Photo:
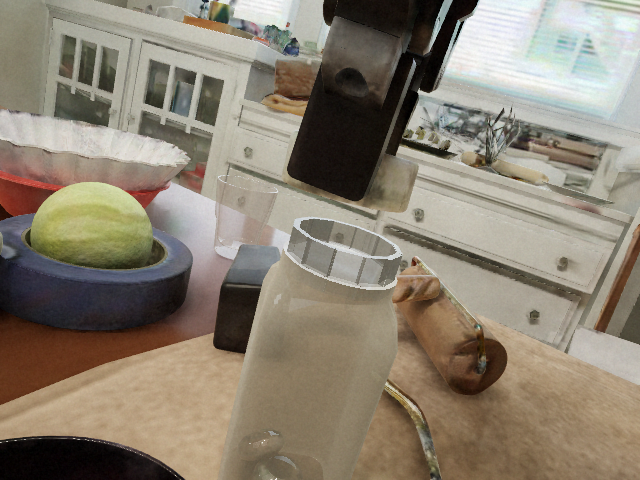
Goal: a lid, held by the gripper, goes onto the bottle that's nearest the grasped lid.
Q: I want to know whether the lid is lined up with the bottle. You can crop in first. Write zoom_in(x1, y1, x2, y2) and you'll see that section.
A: zoom_in(170, 100, 410, 340)
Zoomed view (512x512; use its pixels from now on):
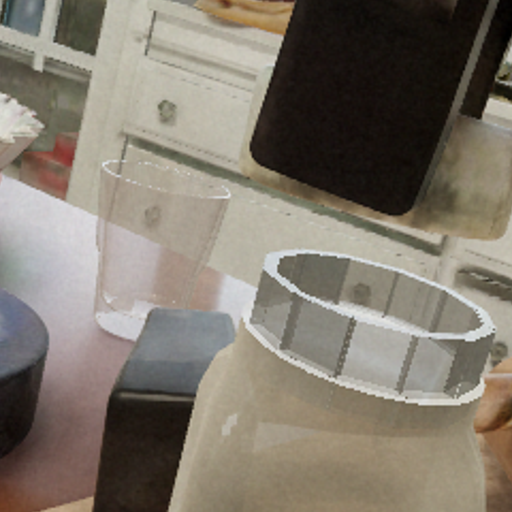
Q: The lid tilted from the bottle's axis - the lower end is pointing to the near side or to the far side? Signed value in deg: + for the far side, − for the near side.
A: -5
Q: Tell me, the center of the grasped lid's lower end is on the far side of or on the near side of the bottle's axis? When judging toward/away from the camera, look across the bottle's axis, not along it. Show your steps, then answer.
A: Lower end at [368, 204], bottle at [379, 290]
Gap along the axis ≈ 11.0 mm
Pushed straight on, it lands at [348, 273]
Its miss has a component of 7.2 px to the far side
Scale that way ≈ 1.67 px/mm
Offset = 7.2 / 1.67 = 4.3 mm
So: Far side
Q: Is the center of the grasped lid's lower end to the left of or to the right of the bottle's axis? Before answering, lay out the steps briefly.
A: Lower end at [368, 204], bottle at [379, 290]
Gap along the axis ≈ 11.0 mm
Pushed straight on, it lands at [348, 273]
Its miss has a component of 34.6 px left
Scale that way ≈ 6.76 px/mm
Offset = 34.6 / 6.76 = 5.1 mm
So: Left
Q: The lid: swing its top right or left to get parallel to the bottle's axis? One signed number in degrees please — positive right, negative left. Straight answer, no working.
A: 2
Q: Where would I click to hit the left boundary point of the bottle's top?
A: [263, 256]
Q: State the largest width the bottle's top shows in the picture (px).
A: 241
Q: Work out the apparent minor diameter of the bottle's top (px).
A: 61
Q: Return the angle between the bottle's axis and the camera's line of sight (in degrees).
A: 75
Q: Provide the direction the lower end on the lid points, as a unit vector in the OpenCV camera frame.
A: [-0.24, 0.95, 0.19]
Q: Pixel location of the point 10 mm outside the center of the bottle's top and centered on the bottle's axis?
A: [398, 225]
